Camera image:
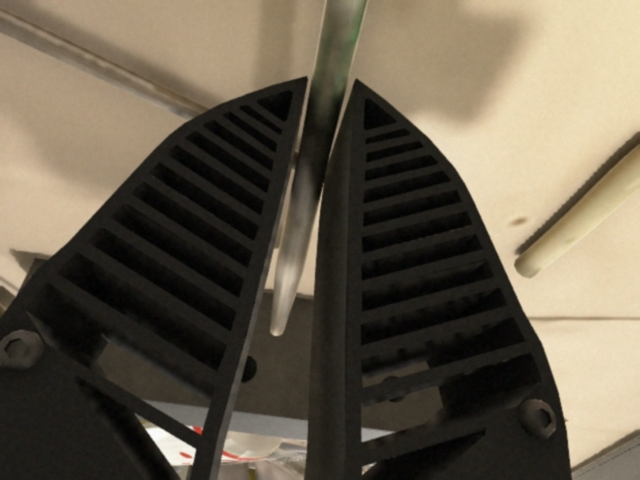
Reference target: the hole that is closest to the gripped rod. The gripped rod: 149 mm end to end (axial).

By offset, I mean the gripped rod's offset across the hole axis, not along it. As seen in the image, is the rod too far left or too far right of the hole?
Too far right
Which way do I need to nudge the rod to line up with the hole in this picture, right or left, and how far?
Left, 8 mm
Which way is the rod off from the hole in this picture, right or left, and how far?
Right, 8 mm
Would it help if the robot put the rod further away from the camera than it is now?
No
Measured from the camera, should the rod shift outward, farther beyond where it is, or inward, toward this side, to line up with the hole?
Inward
